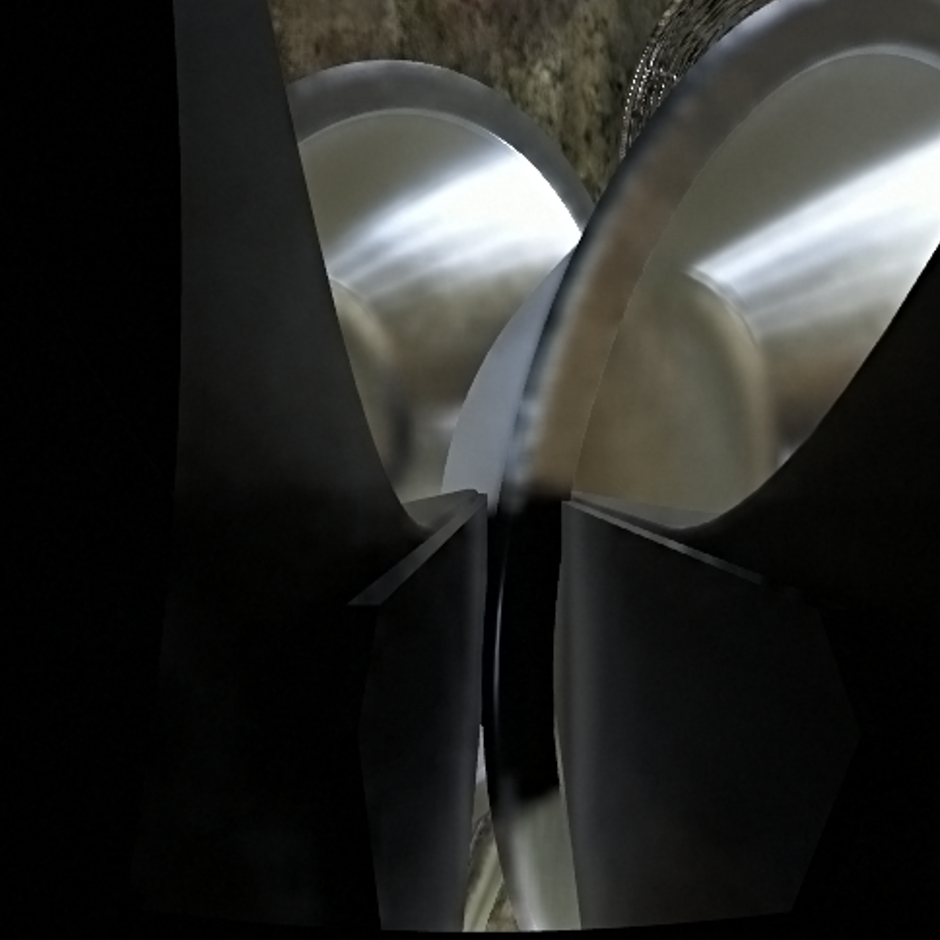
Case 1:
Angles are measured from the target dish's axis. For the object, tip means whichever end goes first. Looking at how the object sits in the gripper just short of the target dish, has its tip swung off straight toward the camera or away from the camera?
Its tip has swung 9° away from the camera.
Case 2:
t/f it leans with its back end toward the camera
true
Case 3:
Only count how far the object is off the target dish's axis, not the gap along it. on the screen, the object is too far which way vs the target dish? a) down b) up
a
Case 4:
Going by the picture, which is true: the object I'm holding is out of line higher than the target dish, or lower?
lower
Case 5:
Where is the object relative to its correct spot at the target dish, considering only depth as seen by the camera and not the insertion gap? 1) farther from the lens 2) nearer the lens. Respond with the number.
2
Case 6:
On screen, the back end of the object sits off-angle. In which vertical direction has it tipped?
Down
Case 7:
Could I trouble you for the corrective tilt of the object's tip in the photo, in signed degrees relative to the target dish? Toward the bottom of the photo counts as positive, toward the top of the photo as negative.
+3°
